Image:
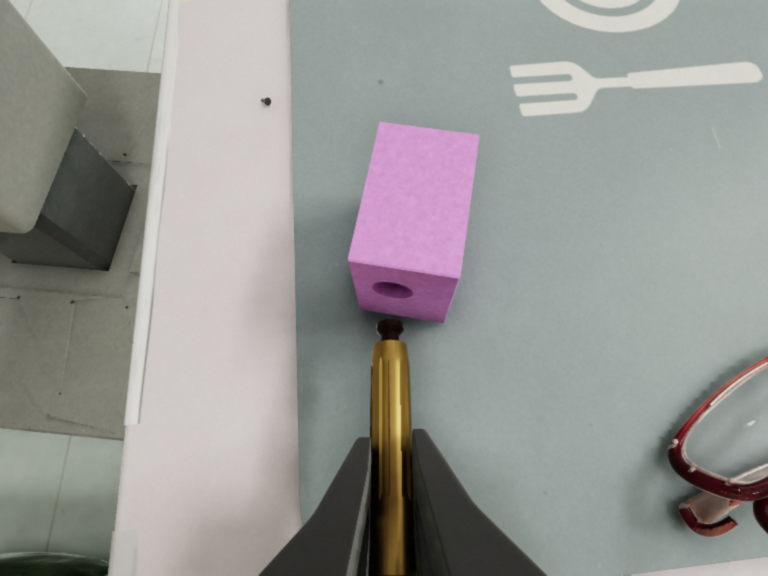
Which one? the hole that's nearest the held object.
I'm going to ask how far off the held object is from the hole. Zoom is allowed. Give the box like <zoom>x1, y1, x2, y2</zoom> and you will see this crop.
<zoom>300, 220, 560, 480</zoom>
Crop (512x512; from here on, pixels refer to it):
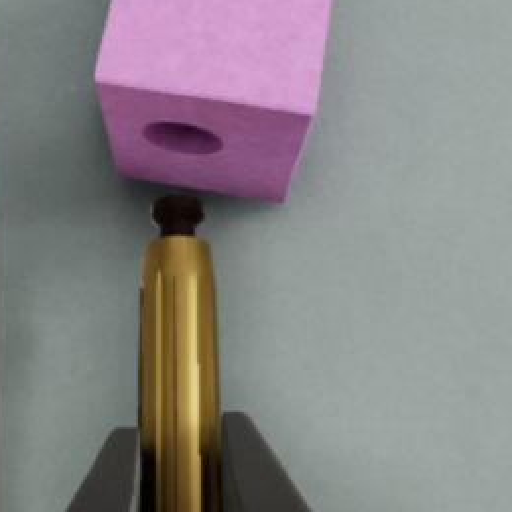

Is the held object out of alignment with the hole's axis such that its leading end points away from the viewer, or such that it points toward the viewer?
Away

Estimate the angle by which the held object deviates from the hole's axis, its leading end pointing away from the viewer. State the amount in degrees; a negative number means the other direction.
11.7

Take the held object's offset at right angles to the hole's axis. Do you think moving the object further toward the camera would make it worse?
Yes

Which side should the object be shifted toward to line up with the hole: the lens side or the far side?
the far side

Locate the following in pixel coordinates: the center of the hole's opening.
(182, 138)

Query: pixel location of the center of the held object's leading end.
(177, 206)

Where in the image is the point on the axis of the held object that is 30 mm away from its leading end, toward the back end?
(179, 415)

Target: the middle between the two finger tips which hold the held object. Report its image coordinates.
(180, 458)

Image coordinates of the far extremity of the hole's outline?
(179, 152)

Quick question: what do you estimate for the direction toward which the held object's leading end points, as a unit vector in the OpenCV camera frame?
[0.00, -0.85, 0.52]

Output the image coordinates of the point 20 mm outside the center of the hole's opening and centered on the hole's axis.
(158, 263)

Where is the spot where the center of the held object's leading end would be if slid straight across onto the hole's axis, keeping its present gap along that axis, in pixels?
(168, 213)

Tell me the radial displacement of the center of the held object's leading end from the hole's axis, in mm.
4.9 mm
